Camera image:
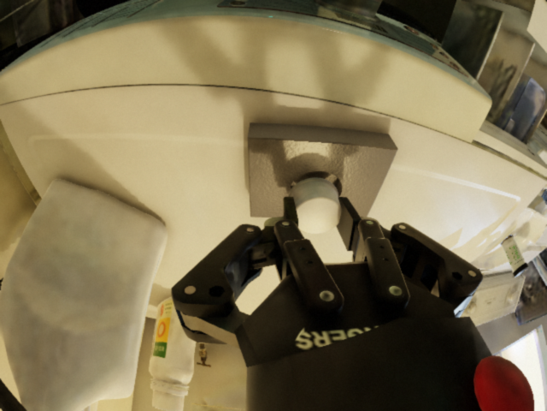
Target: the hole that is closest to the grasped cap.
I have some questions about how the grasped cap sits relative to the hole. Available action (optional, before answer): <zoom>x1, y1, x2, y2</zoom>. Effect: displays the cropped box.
<zoom>270, 140, 370, 240</zoom>
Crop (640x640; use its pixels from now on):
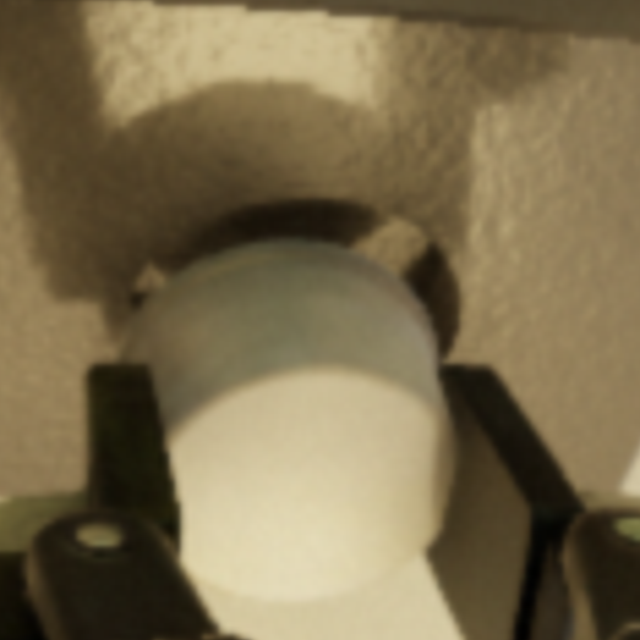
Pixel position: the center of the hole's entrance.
x=293, y=328
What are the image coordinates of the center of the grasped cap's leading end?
x=276, y=376
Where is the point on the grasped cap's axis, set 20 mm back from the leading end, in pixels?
x=301, y=492
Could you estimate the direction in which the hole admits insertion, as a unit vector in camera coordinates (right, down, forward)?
[0.01, -0.75, 0.66]
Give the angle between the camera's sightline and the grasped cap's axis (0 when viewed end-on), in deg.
38°
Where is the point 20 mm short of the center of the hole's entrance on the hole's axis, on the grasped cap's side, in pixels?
x=314, y=459
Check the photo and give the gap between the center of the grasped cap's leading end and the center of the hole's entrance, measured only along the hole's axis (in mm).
7 mm
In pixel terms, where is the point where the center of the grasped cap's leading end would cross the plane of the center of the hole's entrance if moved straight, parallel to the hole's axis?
x=270, y=334
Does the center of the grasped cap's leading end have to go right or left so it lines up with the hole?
right
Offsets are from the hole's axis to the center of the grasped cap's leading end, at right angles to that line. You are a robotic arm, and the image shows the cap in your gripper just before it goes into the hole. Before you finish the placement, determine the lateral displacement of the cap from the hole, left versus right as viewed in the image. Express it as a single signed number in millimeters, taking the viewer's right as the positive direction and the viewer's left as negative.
-3 mm
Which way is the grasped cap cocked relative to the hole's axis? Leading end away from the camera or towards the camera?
away
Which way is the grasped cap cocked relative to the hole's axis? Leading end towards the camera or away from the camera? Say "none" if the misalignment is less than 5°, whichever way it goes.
away
